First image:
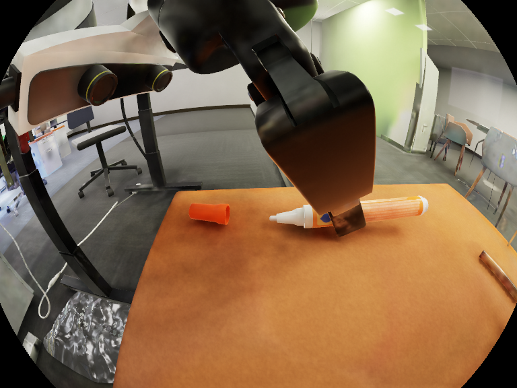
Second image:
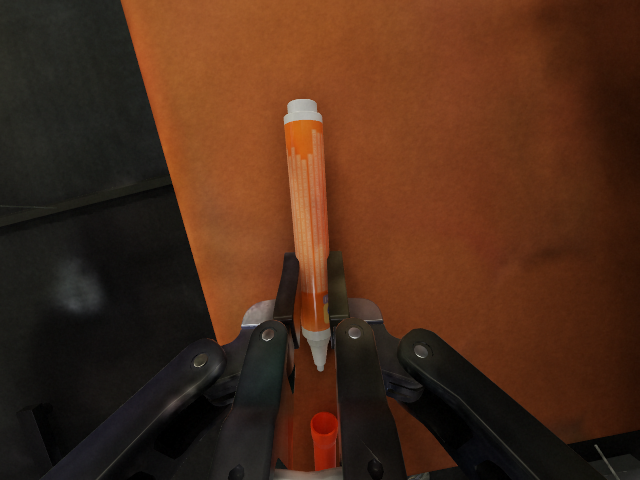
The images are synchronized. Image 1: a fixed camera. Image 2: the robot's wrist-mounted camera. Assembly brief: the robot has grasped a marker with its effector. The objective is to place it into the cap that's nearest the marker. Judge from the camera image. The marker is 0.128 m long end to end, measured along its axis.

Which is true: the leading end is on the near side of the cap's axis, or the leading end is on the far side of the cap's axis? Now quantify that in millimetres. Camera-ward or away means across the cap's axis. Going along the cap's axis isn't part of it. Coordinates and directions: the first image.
1.7 mm to the far side
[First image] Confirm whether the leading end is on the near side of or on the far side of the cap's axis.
far side
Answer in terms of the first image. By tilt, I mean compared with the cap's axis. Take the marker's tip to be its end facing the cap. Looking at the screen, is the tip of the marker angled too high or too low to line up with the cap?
Too low
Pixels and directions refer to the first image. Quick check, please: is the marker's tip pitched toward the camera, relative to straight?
No
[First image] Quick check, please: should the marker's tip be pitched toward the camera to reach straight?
Yes
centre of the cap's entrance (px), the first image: (227, 214)
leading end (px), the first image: (269, 218)
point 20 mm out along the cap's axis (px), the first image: (255, 216)
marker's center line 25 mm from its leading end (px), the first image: (305, 216)
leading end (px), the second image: (320, 369)
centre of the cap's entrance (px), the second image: (324, 423)
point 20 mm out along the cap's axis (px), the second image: (323, 388)
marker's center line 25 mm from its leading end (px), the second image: (317, 328)
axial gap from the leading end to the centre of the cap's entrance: 29.5 mm
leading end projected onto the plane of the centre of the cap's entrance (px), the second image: (322, 420)
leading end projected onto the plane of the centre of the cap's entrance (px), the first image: (227, 215)
